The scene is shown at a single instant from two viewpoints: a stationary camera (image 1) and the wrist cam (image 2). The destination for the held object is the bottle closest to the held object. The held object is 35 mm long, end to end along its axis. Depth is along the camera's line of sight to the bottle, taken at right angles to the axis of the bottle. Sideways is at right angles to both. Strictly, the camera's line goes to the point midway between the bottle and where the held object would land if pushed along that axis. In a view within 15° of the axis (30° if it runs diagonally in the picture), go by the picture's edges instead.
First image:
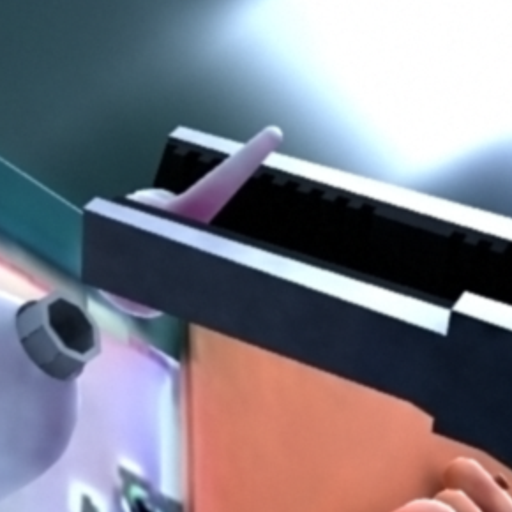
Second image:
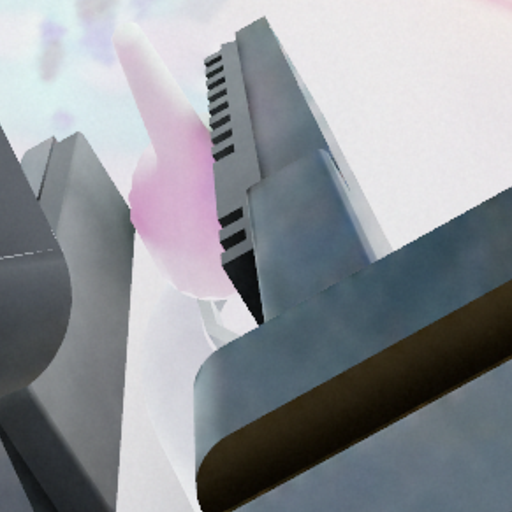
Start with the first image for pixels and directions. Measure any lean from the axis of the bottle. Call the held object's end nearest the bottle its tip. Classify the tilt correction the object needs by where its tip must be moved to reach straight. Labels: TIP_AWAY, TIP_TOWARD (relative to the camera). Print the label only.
TIP_TOWARD
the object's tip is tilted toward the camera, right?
no
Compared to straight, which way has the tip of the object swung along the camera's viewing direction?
Away from the camera
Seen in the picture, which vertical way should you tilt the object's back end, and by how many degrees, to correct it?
Down, 7°
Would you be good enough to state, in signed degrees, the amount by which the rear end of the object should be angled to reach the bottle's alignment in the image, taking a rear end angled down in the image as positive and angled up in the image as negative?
+7°
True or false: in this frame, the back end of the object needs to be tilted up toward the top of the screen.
False
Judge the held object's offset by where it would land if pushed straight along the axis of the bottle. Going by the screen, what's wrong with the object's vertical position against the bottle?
It's high
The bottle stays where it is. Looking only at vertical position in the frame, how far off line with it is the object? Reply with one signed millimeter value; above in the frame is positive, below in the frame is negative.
+1.7 mm
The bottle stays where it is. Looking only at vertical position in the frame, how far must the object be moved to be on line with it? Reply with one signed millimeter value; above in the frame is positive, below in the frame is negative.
-1.7 mm
